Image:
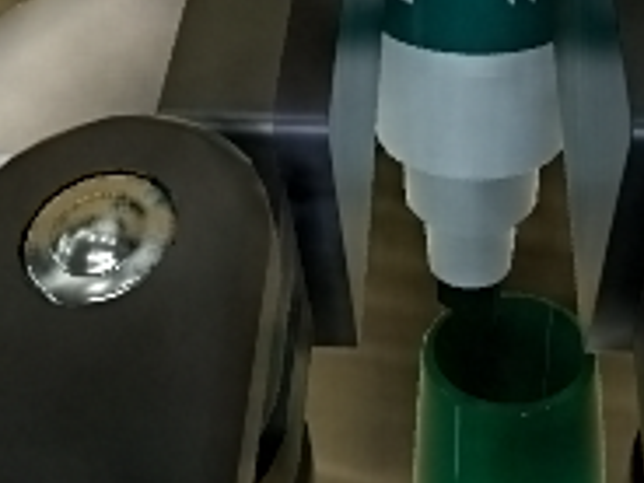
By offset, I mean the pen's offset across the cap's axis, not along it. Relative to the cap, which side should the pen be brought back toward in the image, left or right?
Right
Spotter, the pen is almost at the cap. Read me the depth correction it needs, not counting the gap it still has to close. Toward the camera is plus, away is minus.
+1.4 mm
